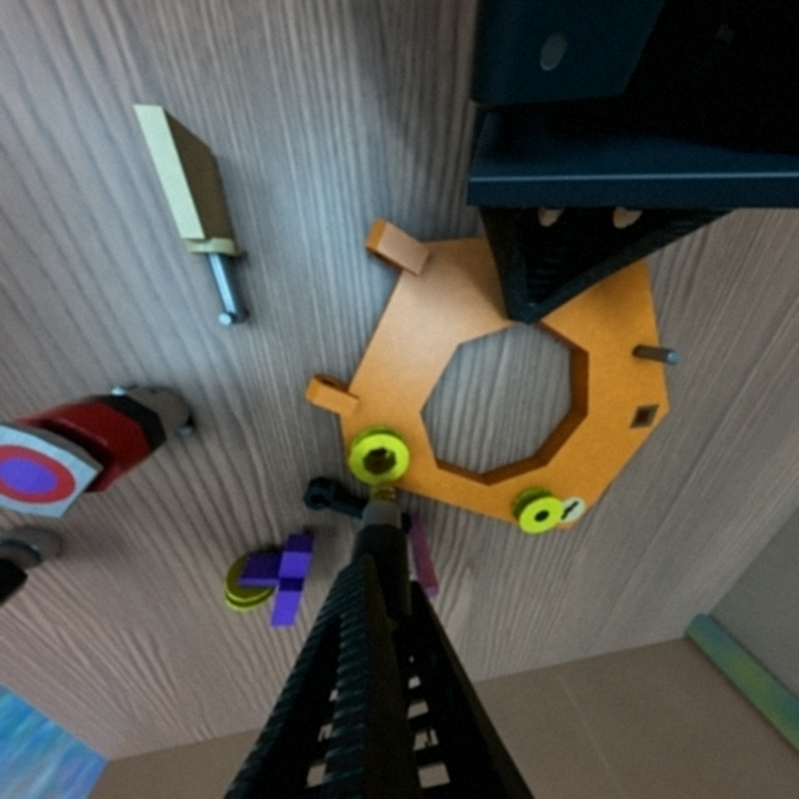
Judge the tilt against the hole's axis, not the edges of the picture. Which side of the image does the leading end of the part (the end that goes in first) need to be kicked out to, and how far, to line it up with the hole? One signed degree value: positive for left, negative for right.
6°
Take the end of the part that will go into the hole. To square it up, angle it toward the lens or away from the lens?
Away from the lens
